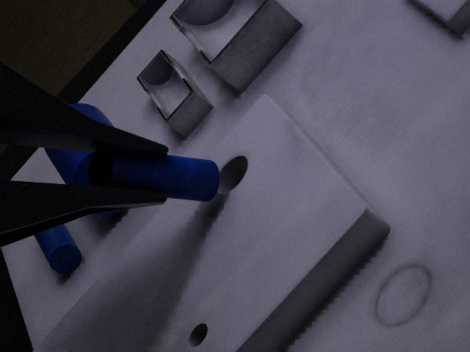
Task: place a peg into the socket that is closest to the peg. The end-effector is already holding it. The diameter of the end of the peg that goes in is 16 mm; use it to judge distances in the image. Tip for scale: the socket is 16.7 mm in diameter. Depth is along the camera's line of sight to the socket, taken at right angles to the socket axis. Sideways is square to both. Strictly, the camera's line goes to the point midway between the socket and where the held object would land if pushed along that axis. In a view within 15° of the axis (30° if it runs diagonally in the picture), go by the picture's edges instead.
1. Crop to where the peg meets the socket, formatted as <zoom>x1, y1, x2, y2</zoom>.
<zoom>90, 30, 350, 290</zoom>
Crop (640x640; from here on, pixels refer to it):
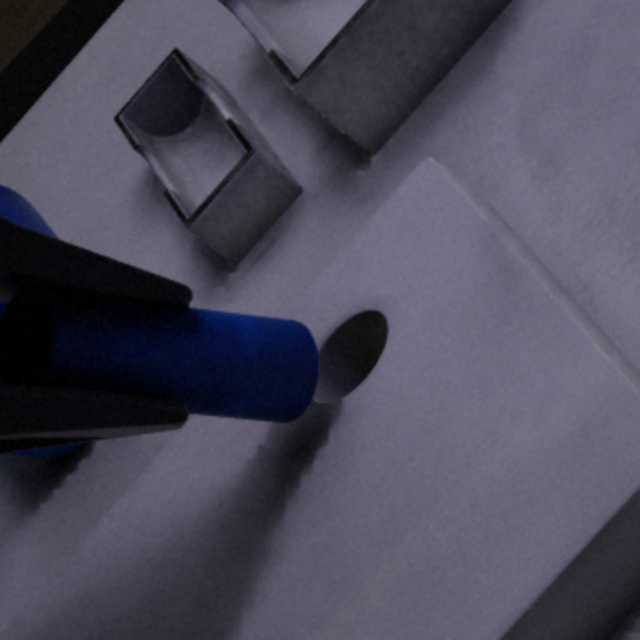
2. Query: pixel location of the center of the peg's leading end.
[289, 371]
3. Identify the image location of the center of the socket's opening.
[347, 355]
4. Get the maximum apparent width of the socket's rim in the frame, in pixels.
108
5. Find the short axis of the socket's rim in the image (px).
54
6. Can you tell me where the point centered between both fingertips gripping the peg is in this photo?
[187, 353]
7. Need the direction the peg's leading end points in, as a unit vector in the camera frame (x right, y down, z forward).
[0.79, 0.09, 0.61]
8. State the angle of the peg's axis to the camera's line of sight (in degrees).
54
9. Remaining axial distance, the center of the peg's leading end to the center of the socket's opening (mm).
7 mm
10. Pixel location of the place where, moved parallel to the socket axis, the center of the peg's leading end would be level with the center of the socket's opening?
[322, 396]
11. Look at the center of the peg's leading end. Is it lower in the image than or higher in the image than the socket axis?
lower
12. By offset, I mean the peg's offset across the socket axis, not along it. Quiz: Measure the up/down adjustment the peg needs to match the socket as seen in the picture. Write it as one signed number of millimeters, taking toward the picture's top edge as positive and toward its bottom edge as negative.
+7 mm
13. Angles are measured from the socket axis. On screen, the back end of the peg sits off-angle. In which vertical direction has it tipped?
Down
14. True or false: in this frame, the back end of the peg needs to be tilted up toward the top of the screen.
True
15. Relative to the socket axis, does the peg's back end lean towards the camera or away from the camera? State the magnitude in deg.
12° towards
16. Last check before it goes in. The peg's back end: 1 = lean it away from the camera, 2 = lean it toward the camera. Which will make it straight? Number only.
1
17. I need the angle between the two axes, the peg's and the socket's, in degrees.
27
